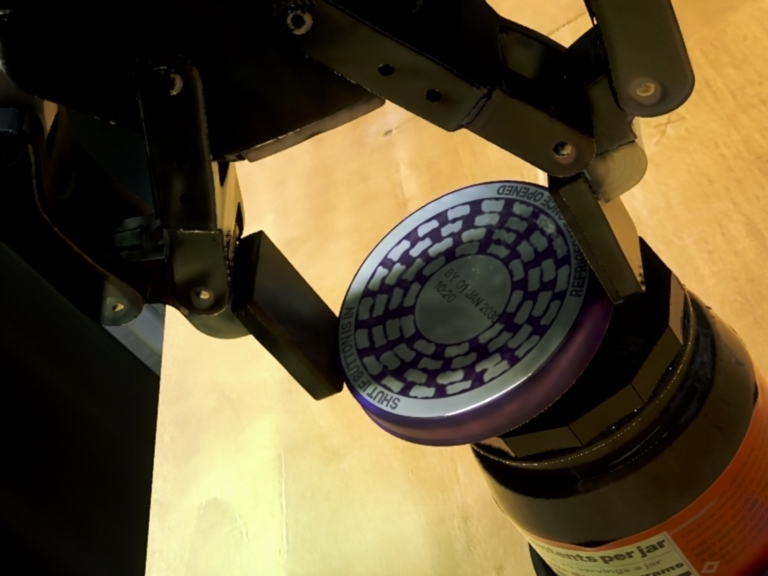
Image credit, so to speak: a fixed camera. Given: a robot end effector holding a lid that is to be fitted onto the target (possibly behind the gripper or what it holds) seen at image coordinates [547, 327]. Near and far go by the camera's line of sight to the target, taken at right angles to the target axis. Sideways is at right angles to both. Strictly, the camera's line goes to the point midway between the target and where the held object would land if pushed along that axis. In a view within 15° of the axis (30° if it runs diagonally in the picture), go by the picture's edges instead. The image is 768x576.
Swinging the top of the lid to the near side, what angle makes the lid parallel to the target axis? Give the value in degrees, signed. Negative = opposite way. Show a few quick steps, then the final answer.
If it were straight, the lid would be seen about 52° from end-on
It's seen about 44° from end-on
Its top leans 52 - 44 = 8° to the near side, so its leading end points to the far side
Answer: -8
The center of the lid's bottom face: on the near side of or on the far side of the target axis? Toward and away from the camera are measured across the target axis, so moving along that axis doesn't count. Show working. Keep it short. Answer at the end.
Leading end at (476, 316), target at (547, 327)
Gap along the axis ≈ 10.0 mm
Pushed straight on, it lands at (497, 343)
Its miss has a component of 17.4 px to the far side
Scale that way ≈ 2.82 px/mm
Offset = 17.4 / 2.82 = 6.2 mm
Answer: far side
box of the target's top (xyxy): [433, 228, 671, 436]
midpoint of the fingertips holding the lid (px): (486, 340)
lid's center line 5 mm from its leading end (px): (467, 304)
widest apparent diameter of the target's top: 264 px
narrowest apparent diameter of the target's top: 172 px
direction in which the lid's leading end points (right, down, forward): [0.49, 0.55, 0.68]
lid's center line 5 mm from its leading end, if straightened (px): (466, 302)
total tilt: 8°
